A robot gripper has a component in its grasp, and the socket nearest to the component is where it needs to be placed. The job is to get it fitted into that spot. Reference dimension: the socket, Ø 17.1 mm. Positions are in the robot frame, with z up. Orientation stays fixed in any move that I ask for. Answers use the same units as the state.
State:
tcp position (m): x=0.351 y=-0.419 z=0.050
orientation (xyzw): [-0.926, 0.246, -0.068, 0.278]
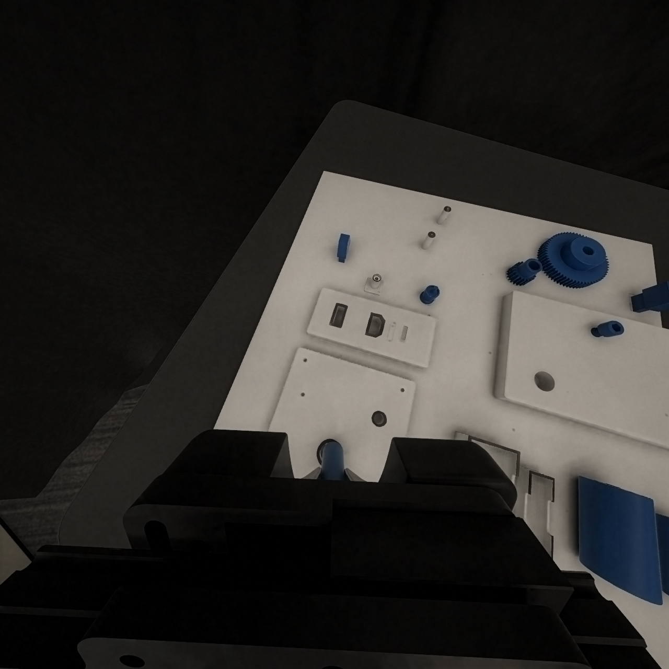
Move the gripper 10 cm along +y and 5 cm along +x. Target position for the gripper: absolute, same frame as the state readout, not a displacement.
x=0.401 y=-0.319 z=0.050
